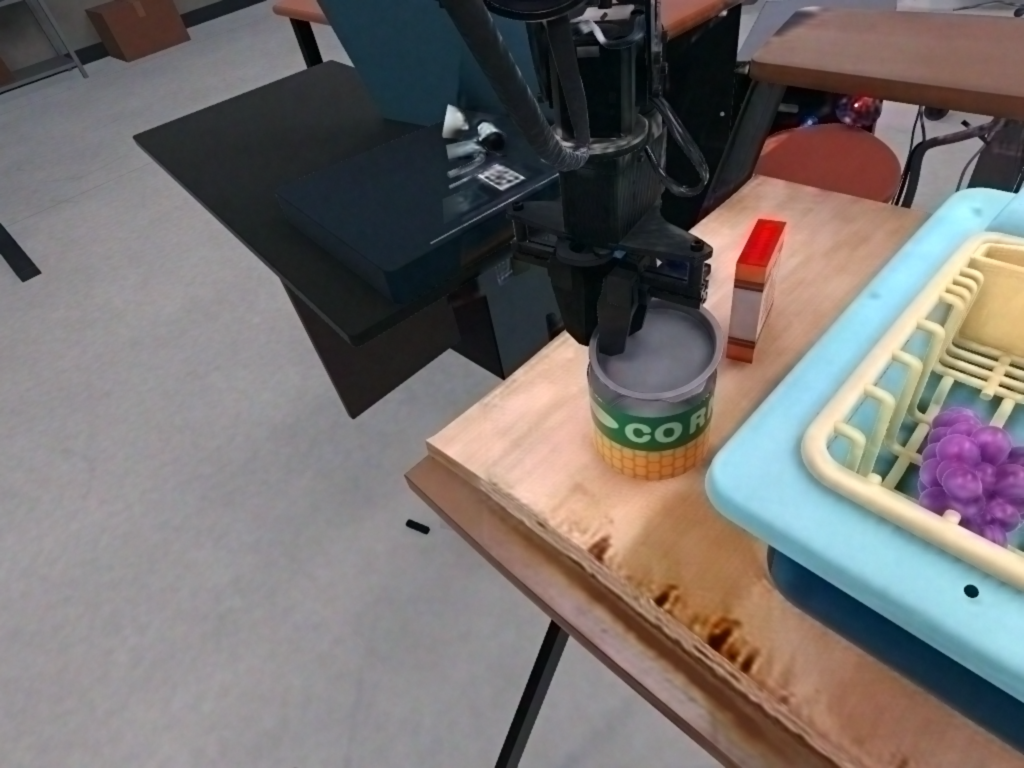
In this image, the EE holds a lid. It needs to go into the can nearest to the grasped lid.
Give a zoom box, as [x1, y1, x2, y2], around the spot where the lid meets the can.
[510, 260, 760, 510]
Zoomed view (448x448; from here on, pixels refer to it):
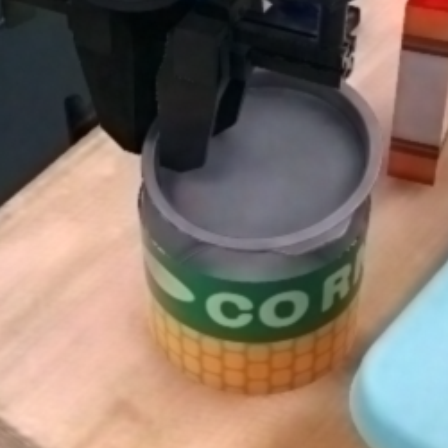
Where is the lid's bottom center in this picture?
x=259, y=168
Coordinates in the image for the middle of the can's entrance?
x=251, y=202
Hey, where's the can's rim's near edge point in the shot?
x=250, y=283
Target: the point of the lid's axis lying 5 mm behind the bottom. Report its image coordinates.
x=258, y=157
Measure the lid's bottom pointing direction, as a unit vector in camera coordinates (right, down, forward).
[0.24, 0.56, 0.79]
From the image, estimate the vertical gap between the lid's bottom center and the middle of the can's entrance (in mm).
12 mm
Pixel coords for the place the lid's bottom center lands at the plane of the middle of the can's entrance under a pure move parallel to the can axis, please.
x=259, y=198
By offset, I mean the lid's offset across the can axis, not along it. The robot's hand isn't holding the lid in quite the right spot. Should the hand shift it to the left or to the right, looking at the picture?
It should shift it to the left.
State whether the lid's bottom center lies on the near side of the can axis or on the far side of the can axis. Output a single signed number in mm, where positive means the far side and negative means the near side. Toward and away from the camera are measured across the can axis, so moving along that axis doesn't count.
1
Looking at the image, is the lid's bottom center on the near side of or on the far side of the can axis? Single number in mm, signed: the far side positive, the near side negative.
1
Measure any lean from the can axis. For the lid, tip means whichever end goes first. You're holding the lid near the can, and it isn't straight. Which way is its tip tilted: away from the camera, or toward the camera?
away
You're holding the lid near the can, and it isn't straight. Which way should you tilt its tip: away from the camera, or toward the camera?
toward
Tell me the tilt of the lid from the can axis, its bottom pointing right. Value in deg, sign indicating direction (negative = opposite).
4
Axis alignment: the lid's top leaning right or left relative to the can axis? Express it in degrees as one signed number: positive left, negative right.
4
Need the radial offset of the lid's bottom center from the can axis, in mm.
3 mm
